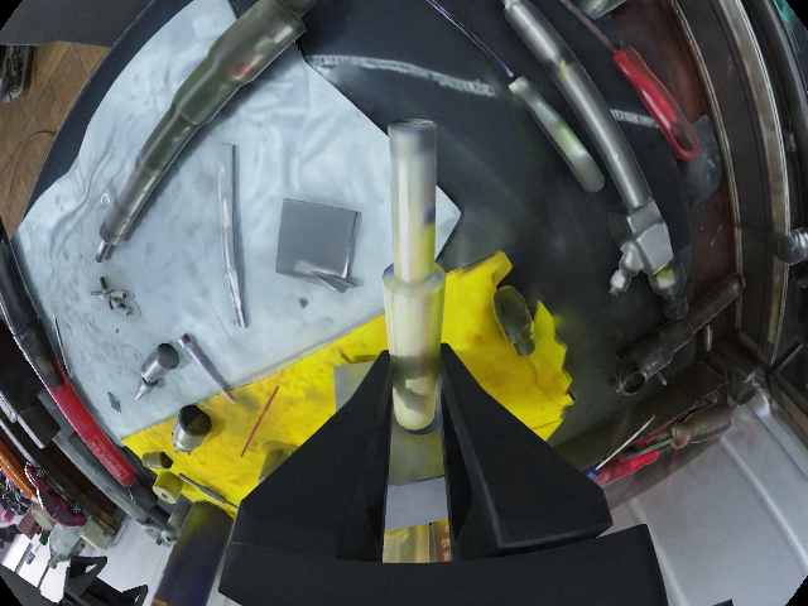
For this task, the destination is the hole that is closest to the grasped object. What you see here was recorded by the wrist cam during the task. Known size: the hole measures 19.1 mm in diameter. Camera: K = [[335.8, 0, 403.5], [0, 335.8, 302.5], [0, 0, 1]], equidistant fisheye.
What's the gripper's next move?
Swing the grasped object's back end 18 degrees away from the viewer, pivoting on its leading end. Move the grasped object 2.1 mm to the right. Then push it straight in.
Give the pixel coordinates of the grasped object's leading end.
x=414, y=413
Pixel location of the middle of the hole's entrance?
x=419, y=419
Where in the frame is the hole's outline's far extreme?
x=419, y=404
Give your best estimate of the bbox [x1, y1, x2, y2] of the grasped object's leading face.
[394, 396, 434, 430]
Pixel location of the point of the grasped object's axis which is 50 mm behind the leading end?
x=414, y=340
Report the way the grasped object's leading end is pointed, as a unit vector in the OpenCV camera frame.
[0.02, 0.73, 0.69]
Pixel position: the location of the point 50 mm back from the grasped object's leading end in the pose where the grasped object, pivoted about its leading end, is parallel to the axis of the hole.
x=412, y=312
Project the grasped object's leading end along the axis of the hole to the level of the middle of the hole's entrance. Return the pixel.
x=414, y=419
